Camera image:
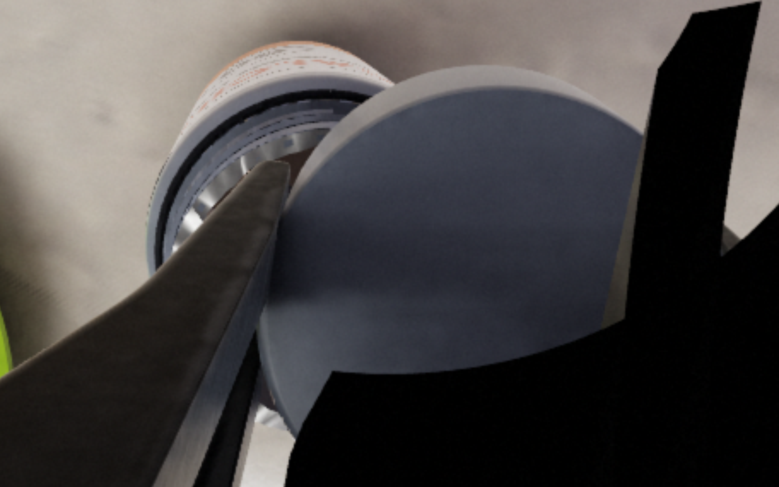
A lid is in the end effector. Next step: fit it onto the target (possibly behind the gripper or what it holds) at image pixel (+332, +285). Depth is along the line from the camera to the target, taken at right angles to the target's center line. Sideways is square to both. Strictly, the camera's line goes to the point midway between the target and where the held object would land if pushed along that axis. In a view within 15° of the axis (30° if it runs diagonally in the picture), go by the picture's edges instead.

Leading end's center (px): [481, 267]
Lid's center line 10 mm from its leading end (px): [490, 296]
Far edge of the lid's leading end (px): [561, 436]
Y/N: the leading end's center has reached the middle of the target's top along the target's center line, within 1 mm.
No
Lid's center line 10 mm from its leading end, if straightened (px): [502, 293]
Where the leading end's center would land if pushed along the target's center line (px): [463, 244]
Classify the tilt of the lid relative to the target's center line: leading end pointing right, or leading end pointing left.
Right
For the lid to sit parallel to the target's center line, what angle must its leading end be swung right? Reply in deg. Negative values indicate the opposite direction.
-8
